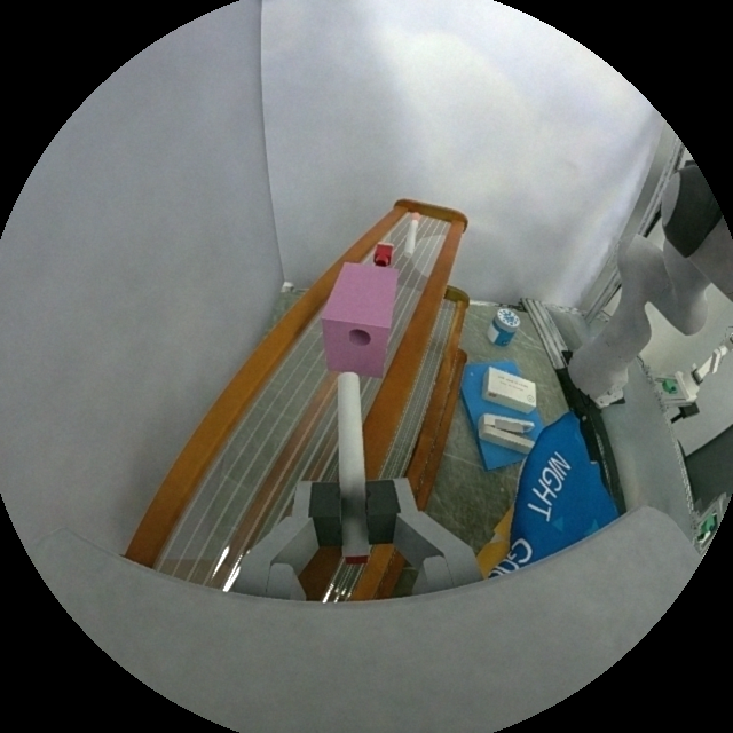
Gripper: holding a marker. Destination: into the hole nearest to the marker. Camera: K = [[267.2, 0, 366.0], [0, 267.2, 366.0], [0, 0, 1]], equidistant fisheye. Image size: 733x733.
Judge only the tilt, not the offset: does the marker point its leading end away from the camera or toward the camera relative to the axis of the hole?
away

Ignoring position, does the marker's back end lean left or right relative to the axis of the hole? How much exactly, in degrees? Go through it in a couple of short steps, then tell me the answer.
Leading end at (348,378)
50 mm back along its center line: (352,487)
If it were straight, that would be at (323,485)
The difference has a component of 28.9 px right
At about 2.68 px/mm, that's 28.9 / 2.68 = 10.8 mm
Its back end leans asin(10.8 / 50) = 12° that way, so its leading end points left
Final answer: right, 12 degrees
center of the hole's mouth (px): (359,337)
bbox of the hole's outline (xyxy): [347, 329, 371, 345]
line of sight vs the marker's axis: 54 degrees
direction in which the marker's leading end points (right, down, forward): [-0.06, -0.78, 0.62]
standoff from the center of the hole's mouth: 26.0 mm
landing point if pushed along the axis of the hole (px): (358,337)
